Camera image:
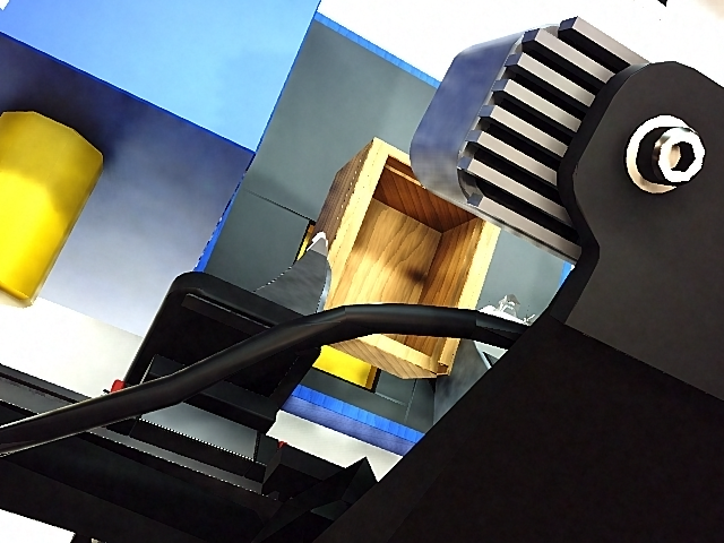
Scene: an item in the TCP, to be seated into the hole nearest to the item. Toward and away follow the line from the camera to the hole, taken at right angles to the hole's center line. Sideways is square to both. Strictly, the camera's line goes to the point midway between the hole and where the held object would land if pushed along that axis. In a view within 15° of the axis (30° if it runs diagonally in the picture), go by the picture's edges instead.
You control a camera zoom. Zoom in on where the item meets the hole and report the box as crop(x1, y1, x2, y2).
crop(60, 30, 470, 440)
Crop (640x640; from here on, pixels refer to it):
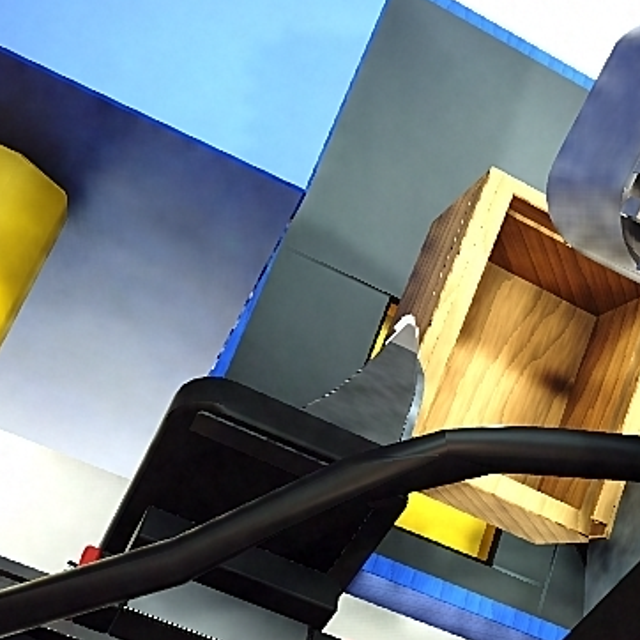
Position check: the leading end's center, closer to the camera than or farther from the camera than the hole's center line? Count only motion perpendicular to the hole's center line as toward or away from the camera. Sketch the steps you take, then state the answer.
Leading end at [483, 381], hole at [440, 429]
Gap along the axis ≈ 59.5 mm
Pushed straight in, it lands at [392, 435]
Its miss has a component of 45.3 px closer to the camera
Scale that way ≈ 3.52 px/mm
Offset = 45.3 / 3.52 = 12.9 mm
Final answer: closer
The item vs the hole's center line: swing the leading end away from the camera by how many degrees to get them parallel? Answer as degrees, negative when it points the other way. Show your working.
Leading end at [483, 381]
30 mm back along its center line: [544, 356]
If it were straight, that would be at [549, 343]
The difference has a component of 10.4 px closer to the camera
At about 4.67 px/mm, that's 10.4 / 4.67 = 2.2 mm
Its tail end leans asin(2.2 / 30) = 4° that way, so its leading end points farther from the camera
Final answer: -4
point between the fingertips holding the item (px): [512, 399]
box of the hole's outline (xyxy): [317, 296, 549, 565]
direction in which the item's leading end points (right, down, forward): [-0.36, 0.16, 0.92]
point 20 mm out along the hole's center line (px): [469, 413]
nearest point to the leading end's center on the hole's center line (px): [541, 375]
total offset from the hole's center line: 13.7 mm
